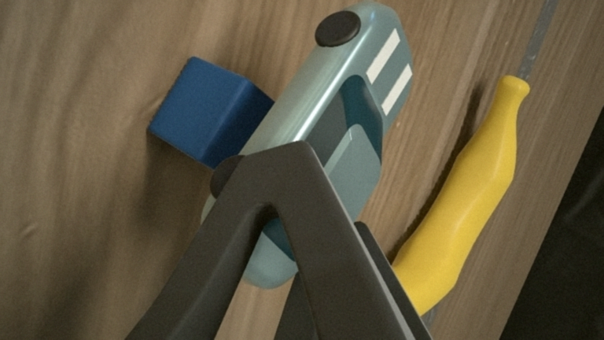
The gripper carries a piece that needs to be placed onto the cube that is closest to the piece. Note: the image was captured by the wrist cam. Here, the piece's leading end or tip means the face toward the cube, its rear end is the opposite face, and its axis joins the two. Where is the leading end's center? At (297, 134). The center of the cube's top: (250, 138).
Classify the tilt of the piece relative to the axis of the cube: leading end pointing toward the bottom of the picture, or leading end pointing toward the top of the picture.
down
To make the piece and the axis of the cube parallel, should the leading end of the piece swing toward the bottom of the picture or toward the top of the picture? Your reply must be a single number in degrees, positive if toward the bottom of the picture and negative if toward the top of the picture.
-6
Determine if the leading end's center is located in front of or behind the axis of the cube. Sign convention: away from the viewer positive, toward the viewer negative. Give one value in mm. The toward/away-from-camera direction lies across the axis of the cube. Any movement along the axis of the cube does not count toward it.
-6.2
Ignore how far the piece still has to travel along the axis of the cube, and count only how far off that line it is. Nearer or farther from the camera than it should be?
nearer
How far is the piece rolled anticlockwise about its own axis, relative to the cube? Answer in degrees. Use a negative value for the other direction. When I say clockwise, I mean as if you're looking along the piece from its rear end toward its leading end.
-12
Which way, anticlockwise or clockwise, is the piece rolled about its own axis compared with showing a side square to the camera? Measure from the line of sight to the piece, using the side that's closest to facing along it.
clockwise
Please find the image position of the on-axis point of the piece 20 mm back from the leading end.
(365, 156)
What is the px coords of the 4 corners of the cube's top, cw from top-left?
(247, 76), (297, 118), (253, 193), (195, 162)
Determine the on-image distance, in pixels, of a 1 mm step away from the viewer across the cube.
2.5
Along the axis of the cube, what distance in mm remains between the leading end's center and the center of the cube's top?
19.5 mm
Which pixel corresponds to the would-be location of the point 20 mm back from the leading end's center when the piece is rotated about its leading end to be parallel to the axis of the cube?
(361, 164)
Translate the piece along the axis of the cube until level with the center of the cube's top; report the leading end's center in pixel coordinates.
(246, 110)
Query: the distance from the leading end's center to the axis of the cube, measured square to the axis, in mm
8.9 mm
